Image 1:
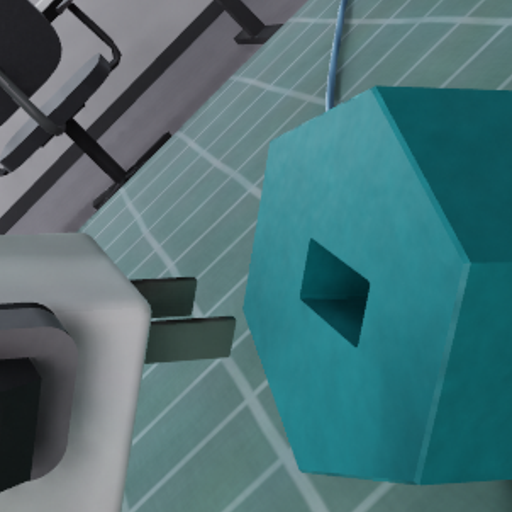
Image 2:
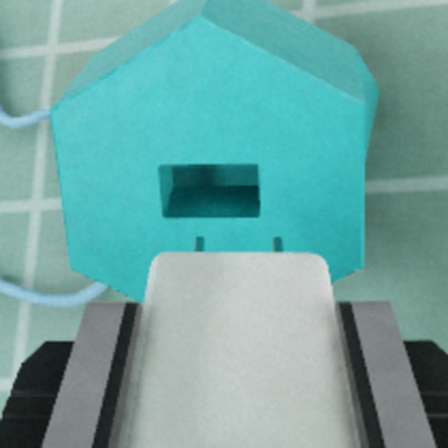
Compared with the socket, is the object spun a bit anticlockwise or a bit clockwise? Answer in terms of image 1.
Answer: clockwise

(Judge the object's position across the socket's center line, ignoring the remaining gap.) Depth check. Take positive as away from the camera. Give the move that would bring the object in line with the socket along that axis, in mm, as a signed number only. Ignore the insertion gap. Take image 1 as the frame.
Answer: +6.3

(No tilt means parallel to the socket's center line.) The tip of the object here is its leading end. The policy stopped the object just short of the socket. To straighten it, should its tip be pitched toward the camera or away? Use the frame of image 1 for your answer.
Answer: Its tip should be pitched toward the camera.

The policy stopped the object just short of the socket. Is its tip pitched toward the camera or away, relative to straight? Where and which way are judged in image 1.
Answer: Its tip is pitched away from the camera.

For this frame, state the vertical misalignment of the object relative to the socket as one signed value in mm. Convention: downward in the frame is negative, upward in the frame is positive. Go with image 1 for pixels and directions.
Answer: -3.5 mm

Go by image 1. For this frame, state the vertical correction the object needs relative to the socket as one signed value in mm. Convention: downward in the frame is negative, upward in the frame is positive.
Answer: +3.5 mm

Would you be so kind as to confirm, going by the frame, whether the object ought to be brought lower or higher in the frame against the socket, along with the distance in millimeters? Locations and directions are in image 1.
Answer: Higher, 3.5 mm

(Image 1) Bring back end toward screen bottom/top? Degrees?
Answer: Toward screen top, 2°

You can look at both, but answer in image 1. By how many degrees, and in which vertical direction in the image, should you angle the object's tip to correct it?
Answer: 2° down

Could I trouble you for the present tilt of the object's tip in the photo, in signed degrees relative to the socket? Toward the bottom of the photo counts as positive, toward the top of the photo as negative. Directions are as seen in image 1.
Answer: -2°
